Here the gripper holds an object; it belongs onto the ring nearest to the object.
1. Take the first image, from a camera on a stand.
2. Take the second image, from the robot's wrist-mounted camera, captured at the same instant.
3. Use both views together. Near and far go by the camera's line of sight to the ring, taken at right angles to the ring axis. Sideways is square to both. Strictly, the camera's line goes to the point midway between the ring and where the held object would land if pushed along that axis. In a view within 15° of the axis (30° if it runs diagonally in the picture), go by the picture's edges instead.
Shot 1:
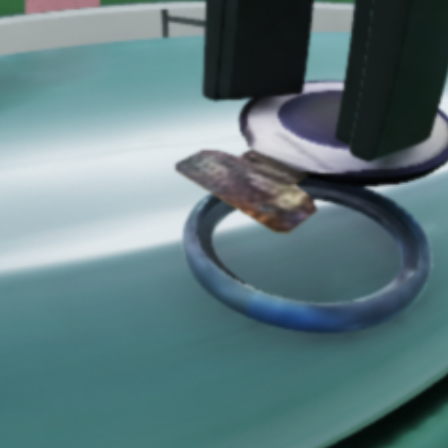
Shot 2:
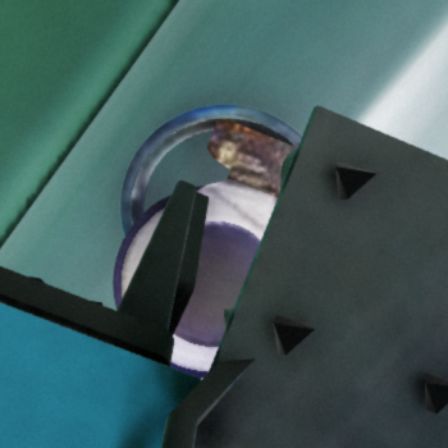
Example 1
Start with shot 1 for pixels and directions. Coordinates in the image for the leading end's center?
(329,140)
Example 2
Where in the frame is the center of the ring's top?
(311,224)
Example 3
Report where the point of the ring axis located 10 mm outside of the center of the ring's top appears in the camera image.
(318,177)
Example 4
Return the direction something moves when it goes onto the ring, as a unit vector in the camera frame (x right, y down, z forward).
[0.05, 0.92, 0.38]
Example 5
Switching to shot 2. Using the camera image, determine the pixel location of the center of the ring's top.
(225,212)
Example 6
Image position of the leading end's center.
(225,253)
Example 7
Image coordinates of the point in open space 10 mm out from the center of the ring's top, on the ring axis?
(226,226)
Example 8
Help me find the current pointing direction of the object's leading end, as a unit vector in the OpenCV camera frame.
[-0.02, -0.22, 0.98]
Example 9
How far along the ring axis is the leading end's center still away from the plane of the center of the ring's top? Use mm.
15.8 mm
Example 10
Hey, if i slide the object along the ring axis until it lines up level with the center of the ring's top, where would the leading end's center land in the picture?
(223,228)
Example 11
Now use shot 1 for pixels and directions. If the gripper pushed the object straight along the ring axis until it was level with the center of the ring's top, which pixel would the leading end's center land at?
(319,215)
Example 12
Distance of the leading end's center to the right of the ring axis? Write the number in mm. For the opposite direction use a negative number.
1.3
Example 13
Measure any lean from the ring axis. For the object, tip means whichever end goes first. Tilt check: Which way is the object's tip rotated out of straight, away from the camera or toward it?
The tip is rotated 7° away from the camera.
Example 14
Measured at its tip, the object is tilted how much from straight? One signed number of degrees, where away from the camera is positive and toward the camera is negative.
+7°
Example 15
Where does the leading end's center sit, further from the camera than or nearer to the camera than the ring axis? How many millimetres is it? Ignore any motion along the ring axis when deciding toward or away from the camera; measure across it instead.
4.0 mm further
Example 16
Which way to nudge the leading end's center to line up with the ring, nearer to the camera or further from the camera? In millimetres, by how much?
4.0 mm nearer
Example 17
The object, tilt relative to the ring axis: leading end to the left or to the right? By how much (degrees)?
2 degrees right
